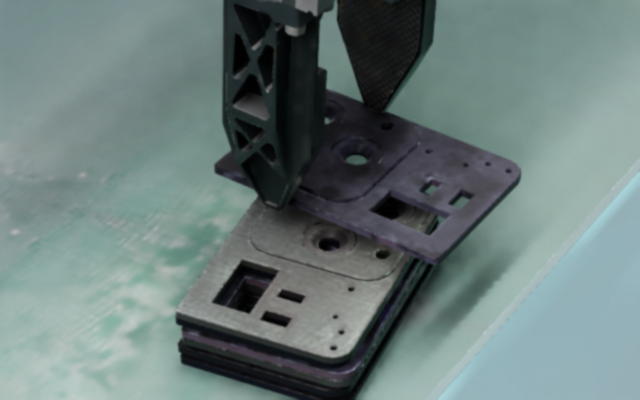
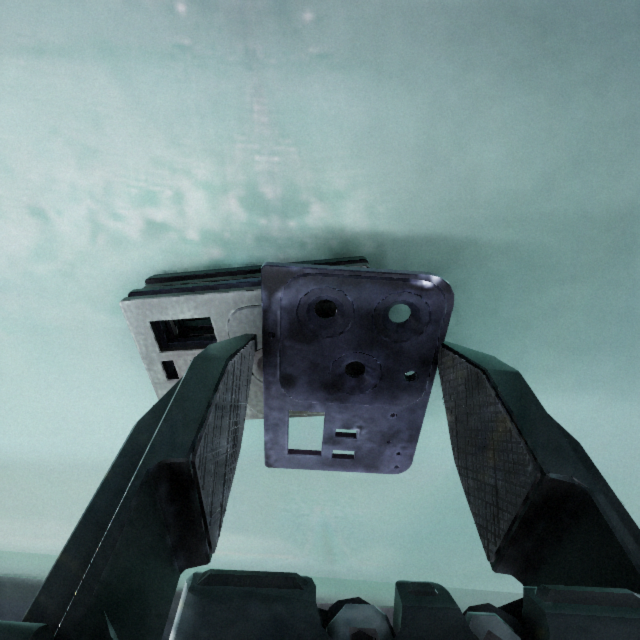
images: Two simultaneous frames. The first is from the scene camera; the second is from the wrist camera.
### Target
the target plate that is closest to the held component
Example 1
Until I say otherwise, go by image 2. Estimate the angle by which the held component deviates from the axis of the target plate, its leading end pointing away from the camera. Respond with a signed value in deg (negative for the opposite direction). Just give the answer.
-0.2

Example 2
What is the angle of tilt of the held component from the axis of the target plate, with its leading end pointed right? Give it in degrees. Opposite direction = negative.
-1.7

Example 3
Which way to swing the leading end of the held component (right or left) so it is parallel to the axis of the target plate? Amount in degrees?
Right, 1.7°

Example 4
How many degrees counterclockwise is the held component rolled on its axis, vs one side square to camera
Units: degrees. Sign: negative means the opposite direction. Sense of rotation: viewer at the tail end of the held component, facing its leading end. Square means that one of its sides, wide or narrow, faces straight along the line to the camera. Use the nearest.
-8.6

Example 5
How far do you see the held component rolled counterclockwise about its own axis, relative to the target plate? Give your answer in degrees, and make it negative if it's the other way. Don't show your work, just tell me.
-9.5
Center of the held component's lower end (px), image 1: (370,172)
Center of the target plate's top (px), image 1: (343,219)
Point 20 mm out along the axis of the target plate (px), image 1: (343,164)
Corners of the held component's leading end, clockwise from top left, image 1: (212,171), (310,87), (528,173), (437,266)
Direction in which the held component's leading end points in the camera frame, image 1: [-0.01, 0.79, 0.62]
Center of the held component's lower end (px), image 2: (346,382)
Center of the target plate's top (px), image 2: (300,366)
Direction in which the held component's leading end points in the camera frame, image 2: [0.02, -0.49, 0.87]
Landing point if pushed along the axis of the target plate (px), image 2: (346,368)
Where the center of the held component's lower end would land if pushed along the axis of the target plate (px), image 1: (370,192)
